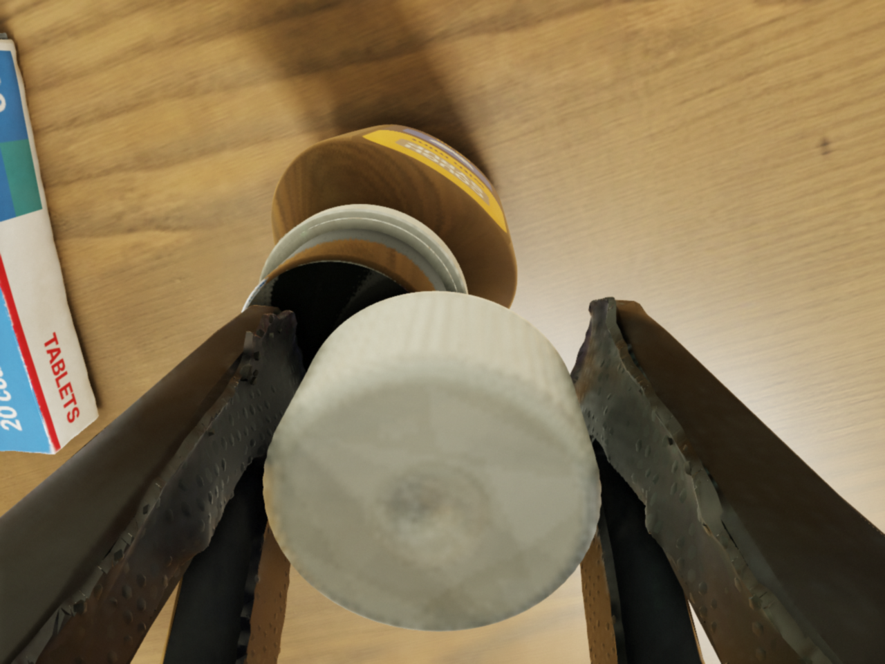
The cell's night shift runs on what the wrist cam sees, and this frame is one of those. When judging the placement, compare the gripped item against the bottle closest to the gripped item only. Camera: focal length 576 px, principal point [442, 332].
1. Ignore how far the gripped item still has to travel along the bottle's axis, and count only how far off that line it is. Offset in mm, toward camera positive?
-0.9 mm
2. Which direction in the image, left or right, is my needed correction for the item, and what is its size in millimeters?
Left, 12.7 mm
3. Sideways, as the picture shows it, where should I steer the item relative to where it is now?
Further left
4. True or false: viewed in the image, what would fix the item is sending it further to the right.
False
